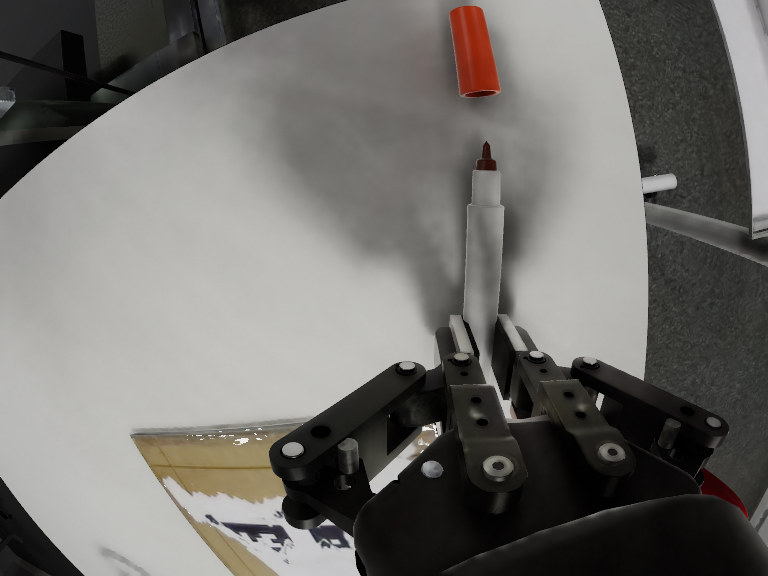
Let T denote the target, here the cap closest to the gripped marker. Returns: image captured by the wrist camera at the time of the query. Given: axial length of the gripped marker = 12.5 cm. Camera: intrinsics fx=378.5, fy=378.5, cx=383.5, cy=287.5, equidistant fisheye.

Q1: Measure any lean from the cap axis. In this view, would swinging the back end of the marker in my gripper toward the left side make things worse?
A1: Yes

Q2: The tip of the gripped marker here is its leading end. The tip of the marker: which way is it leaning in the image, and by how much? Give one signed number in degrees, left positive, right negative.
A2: -6.8°
